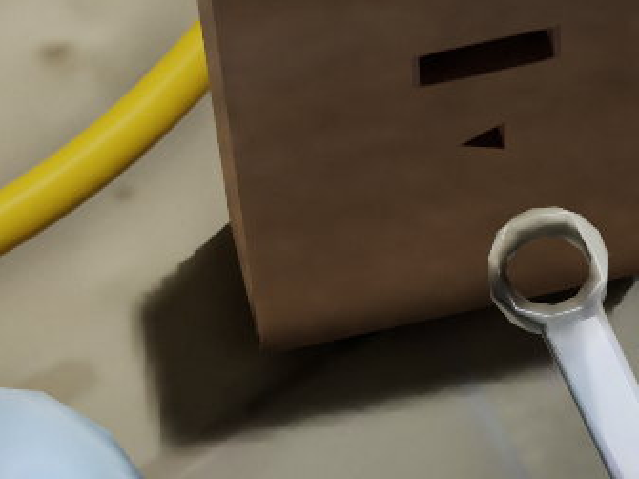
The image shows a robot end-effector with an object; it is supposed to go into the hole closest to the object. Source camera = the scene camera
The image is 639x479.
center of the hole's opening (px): [486, 57]
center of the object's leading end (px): [523, 218]
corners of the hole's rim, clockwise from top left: [418, 56], [554, 26], [554, 58], [420, 87]
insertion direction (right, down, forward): [-0.18, -0.85, 0.49]
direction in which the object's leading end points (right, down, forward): [-0.37, -0.85, 0.37]
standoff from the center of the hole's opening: 26.1 mm
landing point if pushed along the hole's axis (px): [479, 59]
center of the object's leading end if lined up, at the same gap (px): [531, 216]

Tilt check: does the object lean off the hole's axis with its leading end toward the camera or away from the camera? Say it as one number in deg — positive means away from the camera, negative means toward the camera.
-9

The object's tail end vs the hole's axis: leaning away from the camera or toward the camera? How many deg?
9° away

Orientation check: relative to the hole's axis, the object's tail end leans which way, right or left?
right

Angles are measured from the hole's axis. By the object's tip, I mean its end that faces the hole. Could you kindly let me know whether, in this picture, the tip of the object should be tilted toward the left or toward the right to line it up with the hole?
The tip should be tilted toward the right.
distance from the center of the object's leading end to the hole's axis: 1.0 mm
